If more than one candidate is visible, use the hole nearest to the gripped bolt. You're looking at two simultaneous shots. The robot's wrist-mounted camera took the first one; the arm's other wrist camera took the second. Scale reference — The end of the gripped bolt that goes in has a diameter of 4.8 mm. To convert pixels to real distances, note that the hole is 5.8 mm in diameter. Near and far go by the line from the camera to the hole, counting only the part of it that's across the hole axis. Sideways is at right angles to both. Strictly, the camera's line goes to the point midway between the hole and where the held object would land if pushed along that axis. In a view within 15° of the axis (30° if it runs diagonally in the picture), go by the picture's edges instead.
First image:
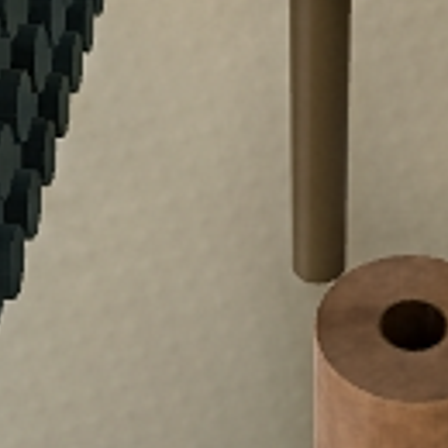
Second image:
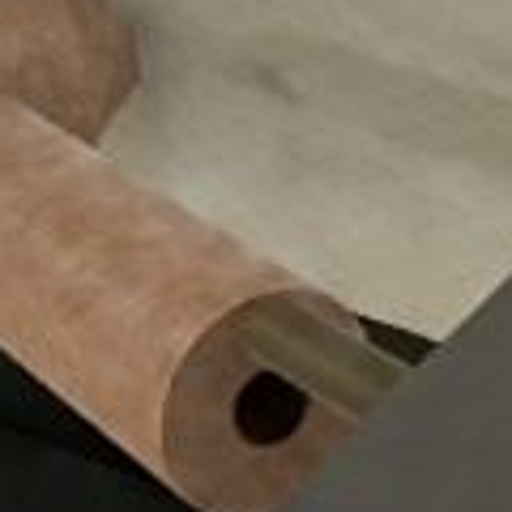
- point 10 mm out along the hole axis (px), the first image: (417, 244)
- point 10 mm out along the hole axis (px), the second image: (343, 458)
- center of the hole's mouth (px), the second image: (271, 406)
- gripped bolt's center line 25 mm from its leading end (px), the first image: (320, 35)
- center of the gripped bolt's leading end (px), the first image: (319, 267)
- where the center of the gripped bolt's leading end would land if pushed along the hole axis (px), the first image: (319, 305)
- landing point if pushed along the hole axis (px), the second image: (236, 305)

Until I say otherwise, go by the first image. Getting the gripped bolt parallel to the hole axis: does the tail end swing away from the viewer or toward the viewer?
toward
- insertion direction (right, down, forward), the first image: [-0.03, 0.79, 0.61]
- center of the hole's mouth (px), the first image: (413, 325)

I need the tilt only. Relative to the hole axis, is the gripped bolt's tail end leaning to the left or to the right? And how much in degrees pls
right, 0.2°
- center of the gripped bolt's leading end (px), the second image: (270, 327)

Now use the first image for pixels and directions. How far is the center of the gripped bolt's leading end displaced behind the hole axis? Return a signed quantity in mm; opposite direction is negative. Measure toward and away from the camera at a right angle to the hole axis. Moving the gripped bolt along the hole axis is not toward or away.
2.1

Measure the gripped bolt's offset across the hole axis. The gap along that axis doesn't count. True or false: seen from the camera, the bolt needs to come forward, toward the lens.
True
